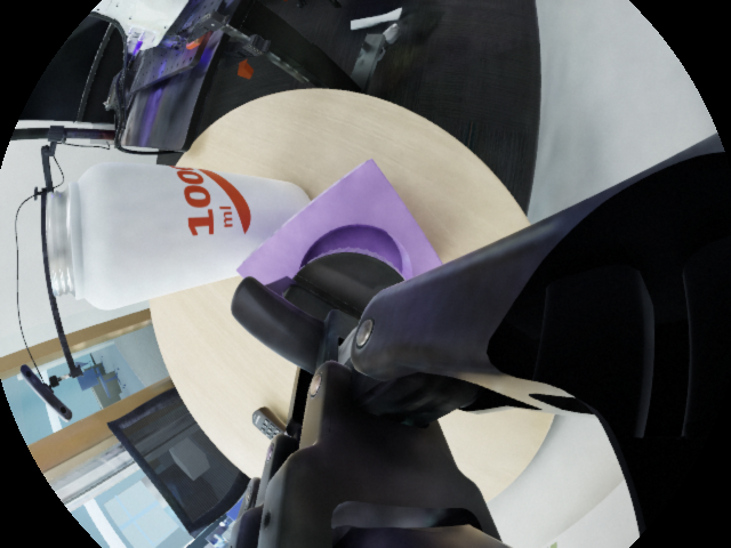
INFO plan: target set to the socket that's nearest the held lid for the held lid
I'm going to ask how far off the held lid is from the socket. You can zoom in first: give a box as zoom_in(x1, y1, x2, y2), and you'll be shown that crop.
zoom_in(200, 190, 470, 460)
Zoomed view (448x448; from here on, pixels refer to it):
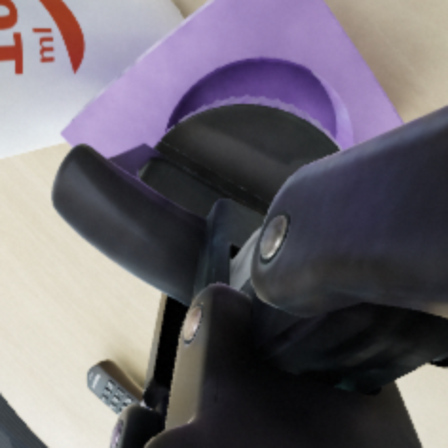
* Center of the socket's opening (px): [261, 155]
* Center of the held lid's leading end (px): [250, 196]
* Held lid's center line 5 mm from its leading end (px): [249, 201]
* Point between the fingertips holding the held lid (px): [230, 262]
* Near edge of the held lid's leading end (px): [215, 100]
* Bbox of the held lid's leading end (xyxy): [150, 94, 351, 283]
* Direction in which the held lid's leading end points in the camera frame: [0.00, -0.21, 0.98]
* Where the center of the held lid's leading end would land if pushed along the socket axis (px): [244, 180]
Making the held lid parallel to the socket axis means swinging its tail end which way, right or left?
Right
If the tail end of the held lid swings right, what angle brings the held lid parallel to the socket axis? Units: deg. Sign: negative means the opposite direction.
8
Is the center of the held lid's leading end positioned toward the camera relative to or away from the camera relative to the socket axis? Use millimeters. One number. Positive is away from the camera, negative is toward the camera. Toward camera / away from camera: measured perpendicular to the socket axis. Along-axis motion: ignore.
7.1
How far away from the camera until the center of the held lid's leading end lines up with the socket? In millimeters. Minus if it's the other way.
-7.1
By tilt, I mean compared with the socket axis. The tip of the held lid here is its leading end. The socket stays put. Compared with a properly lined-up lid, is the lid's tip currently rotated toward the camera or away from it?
The tip is rotated 10° away from the camera.
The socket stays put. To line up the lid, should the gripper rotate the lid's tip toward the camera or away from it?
Rotate the tip 10° toward the camera.
